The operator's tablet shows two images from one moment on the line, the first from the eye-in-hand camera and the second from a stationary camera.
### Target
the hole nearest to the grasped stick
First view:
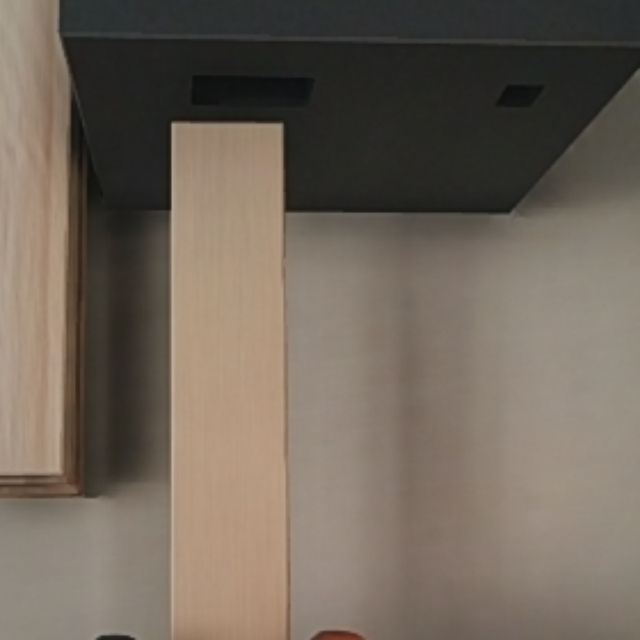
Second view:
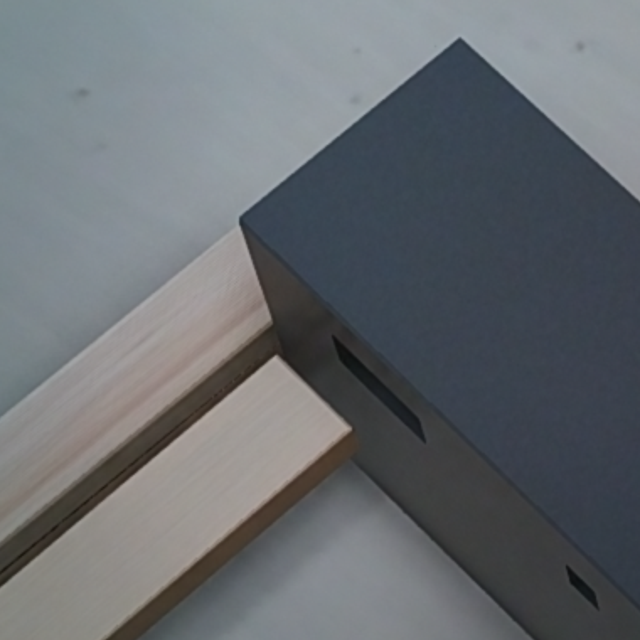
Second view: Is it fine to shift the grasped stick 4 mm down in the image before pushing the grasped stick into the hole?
Yes. It's already straight, so go ahead.
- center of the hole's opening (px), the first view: (251, 92)
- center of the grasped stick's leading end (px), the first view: (227, 131)
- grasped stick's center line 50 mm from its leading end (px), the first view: (228, 452)
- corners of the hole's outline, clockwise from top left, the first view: (190, 75), (315, 77), (307, 107), (191, 106)
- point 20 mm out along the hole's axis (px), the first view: (252, 213)
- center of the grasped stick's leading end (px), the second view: (319, 400)
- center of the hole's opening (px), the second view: (379, 389)
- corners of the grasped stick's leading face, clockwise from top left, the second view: (276, 352), (354, 428), (362, 448), (285, 373)
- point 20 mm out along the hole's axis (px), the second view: (270, 480)
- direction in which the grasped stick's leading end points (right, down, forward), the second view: [0.74, -0.63, 0.22]
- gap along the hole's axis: 7 mm
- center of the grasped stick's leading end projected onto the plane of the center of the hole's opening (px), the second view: (359, 367)
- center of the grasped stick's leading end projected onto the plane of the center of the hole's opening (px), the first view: (227, 86)
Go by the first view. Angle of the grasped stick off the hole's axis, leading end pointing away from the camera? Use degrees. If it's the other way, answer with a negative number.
-1
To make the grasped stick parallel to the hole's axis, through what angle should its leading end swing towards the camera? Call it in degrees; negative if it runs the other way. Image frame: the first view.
-1
